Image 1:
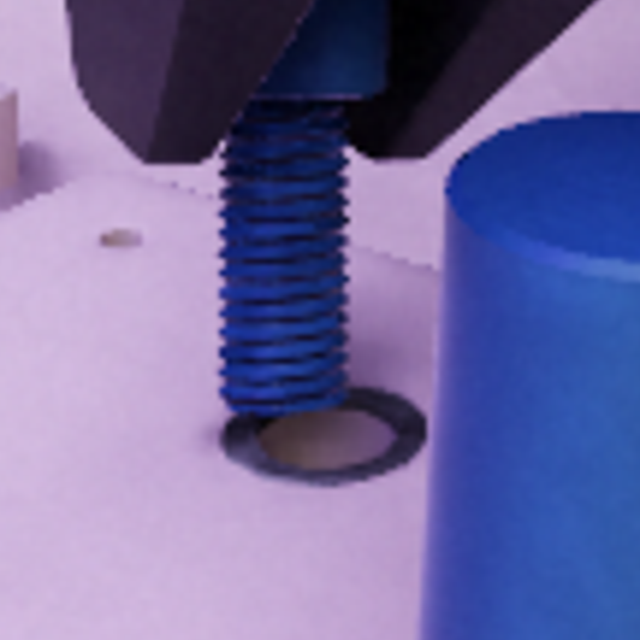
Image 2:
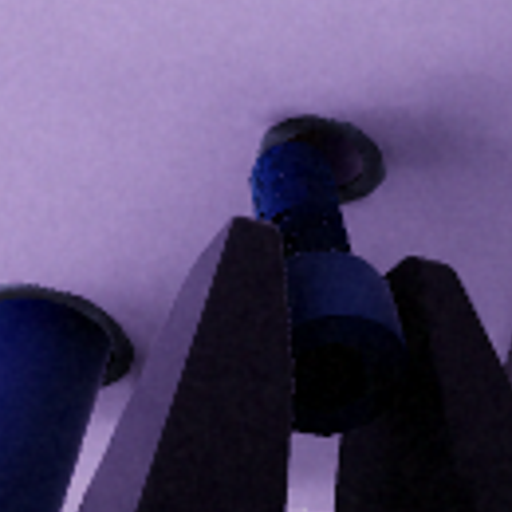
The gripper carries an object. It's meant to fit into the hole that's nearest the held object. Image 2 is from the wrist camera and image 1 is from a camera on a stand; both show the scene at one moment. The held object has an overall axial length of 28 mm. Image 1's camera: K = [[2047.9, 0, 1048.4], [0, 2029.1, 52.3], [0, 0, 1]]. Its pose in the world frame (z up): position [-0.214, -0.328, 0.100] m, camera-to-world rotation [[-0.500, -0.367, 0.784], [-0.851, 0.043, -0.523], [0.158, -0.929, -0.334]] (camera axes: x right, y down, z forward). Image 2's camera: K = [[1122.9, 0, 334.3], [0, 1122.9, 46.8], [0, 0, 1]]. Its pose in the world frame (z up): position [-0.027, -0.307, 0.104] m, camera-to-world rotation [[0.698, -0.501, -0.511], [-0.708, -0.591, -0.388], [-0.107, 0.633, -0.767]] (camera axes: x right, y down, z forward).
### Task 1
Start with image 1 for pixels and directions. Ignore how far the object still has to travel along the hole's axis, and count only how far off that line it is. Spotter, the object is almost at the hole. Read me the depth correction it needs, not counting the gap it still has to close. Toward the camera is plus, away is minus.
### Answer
-1 mm
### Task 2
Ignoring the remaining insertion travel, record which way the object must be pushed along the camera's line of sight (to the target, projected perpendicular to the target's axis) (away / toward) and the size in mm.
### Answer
Away, 1 mm
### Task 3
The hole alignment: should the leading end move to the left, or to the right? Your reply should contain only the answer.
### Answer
Right
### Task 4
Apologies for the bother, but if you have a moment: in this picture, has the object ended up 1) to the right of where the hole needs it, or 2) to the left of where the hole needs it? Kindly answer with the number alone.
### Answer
2
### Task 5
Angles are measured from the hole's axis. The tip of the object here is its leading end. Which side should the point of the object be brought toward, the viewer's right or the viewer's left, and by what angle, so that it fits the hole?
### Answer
The viewer's left, 2.0°
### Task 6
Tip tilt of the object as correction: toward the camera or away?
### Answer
As correction, the tip should be tilted 18.6° away from the camera.
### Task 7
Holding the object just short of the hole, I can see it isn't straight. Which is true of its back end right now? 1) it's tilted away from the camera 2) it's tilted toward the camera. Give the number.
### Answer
1
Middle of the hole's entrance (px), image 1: (327, 432)
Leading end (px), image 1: (283, 400)
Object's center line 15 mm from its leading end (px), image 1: (284, 172)
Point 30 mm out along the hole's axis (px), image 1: (346, 14)
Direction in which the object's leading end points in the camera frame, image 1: [-0.02, 1.00, 0.05]
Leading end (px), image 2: (289, 172)
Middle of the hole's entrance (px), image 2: (320, 162)
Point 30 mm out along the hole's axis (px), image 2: (276, 424)
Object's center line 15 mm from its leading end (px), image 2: (309, 268)
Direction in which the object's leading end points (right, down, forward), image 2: [-0.15, -0.46, 0.88]
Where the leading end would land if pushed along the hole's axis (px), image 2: (294, 149)
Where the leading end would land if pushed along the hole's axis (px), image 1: (281, 444)
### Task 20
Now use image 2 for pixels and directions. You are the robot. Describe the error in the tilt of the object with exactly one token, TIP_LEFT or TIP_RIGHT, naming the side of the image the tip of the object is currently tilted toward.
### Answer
TIP_LEFT
